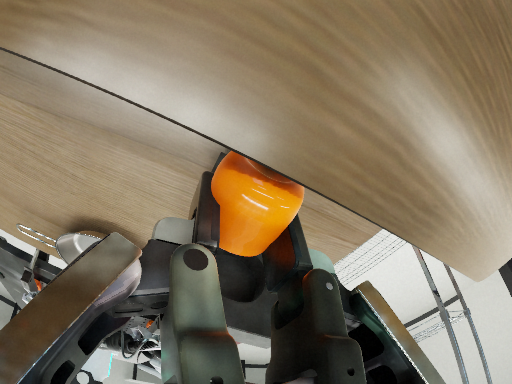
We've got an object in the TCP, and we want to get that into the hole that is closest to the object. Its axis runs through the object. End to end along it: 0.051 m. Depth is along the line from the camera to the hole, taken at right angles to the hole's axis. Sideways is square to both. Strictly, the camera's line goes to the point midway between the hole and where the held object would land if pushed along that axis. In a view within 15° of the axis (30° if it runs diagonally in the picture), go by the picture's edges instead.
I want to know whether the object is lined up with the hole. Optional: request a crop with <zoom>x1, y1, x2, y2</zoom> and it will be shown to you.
<zoom>130, 120, 330, 320</zoom>
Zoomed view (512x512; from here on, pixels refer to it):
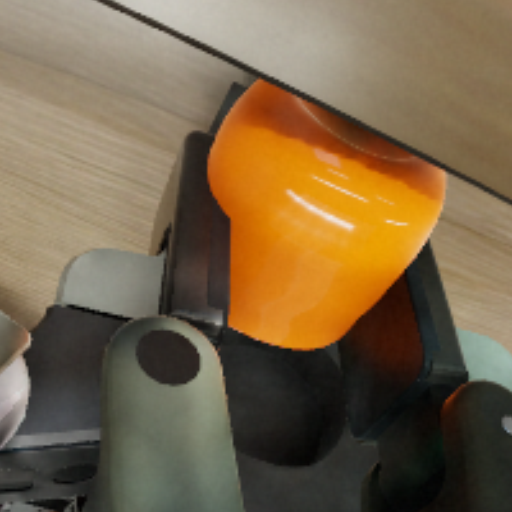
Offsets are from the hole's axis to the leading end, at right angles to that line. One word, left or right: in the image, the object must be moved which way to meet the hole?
right
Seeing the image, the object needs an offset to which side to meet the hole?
The right
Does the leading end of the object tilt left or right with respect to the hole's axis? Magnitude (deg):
1° right
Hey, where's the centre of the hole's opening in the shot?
[271, 388]
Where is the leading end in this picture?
[268, 270]
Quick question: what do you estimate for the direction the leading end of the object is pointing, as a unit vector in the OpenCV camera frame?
[-0.42, 0.68, 0.60]
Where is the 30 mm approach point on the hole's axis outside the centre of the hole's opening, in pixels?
[334, 311]
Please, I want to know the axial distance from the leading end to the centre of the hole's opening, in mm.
35.0
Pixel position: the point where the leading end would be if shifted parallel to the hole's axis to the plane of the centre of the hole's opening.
[204, 369]
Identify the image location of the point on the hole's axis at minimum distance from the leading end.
[347, 295]
